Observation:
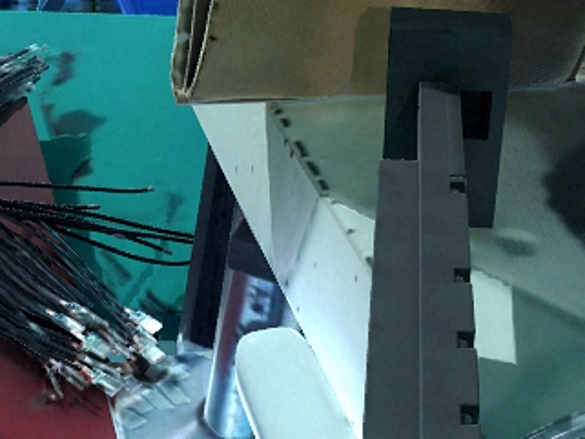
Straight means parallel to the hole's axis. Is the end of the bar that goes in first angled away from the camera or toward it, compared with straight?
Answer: toward

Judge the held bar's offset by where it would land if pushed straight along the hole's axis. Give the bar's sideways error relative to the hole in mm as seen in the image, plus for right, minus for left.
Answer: -8.1 mm

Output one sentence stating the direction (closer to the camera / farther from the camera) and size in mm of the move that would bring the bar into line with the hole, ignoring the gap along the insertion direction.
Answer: Move it 7.0 mm farther from the camera.
